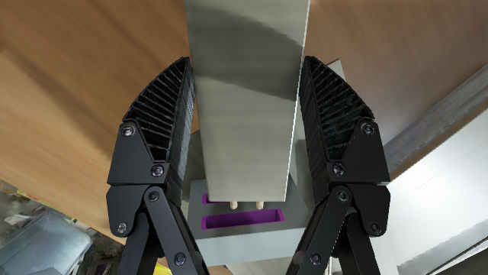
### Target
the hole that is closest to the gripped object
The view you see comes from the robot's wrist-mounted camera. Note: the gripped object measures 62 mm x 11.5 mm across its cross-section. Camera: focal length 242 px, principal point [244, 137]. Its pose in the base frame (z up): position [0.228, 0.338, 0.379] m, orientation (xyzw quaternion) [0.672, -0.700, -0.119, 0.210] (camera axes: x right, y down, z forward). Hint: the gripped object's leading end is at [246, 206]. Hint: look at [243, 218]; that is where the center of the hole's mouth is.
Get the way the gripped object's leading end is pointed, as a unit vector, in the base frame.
[-0.99, -0.01, -0.11]
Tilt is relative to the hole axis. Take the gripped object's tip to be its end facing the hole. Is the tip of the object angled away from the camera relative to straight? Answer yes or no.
yes
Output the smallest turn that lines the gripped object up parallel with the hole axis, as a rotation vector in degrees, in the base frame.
[0, 6, -1]
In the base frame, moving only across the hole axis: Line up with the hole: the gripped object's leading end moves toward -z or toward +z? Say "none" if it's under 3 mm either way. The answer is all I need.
none
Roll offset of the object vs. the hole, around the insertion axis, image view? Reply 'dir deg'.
cw 8
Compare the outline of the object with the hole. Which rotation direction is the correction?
Counterclockwise
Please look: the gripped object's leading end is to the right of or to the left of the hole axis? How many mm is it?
3.3 mm right
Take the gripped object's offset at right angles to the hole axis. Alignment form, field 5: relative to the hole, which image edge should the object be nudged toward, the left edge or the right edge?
Left edge
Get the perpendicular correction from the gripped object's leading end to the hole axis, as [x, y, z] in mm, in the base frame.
[0.0, 3.3, -0.2]
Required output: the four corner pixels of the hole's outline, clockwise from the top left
[205, 216], [277, 209], [281, 220], [205, 228]
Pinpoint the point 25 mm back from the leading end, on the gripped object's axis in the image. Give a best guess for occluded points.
[246, 185]
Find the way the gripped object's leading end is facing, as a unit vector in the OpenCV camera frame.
[0.01, 0.84, 0.55]
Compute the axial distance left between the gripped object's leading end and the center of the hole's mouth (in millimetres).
13.4
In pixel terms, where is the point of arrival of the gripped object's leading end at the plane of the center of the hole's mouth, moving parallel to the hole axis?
[246, 218]
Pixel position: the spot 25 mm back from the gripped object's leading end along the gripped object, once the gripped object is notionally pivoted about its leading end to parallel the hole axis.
[246, 183]
